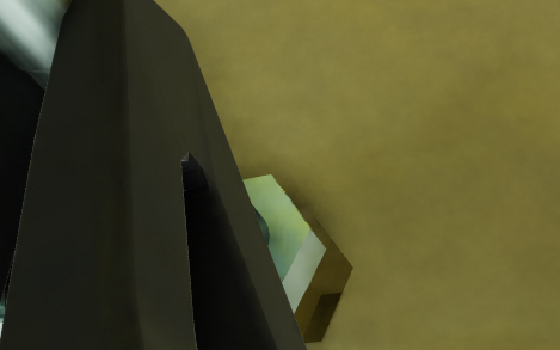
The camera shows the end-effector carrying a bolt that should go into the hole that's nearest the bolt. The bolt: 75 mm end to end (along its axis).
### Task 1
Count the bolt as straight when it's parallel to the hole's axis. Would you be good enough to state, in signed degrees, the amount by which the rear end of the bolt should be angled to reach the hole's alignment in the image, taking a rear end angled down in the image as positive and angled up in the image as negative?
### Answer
+10°
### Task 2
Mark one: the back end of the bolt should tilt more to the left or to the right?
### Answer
right
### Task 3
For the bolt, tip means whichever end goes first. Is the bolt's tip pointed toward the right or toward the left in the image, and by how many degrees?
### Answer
Toward the right, 3°
